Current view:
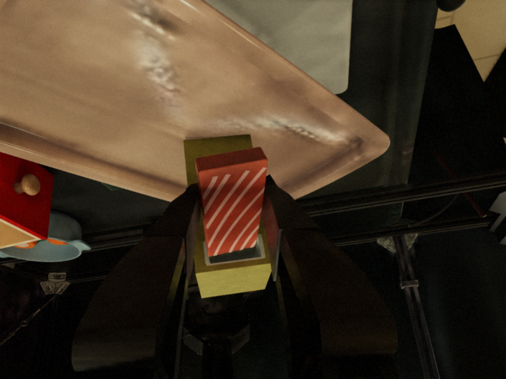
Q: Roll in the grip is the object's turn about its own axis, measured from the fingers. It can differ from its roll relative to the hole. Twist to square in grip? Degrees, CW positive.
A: +12°
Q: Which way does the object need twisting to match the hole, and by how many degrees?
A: Clockwise, 6°
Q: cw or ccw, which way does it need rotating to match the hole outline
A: cw
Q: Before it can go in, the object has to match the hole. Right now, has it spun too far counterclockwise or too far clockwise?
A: counterclockwise
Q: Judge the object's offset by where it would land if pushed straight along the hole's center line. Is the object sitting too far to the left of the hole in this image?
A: Yes
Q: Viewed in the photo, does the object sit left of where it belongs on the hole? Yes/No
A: Yes
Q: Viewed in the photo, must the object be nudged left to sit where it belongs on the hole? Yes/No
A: No
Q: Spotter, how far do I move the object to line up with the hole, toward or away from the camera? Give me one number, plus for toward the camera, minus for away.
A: +1.5 mm
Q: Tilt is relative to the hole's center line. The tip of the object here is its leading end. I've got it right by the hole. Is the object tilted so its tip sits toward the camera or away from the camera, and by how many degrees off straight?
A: Tip toward the camera, 2°
